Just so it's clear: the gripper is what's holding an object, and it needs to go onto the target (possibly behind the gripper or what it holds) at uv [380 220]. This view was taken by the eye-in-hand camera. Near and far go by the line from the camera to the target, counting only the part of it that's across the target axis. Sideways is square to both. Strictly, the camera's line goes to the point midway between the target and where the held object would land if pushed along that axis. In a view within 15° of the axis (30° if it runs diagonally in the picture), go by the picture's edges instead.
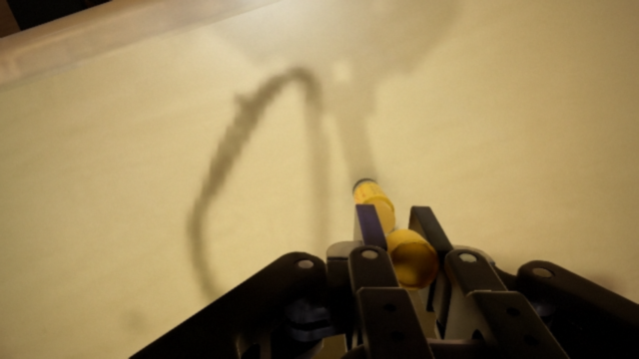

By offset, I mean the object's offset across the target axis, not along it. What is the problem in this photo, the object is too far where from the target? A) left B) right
B
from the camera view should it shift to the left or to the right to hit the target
to the left
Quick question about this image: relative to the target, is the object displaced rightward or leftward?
It's displaced rightward.
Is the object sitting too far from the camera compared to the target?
Yes
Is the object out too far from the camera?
Yes
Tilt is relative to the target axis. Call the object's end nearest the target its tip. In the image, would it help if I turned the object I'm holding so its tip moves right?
Yes
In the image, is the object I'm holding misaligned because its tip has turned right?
No
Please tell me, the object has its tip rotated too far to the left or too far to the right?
Too far to the left.
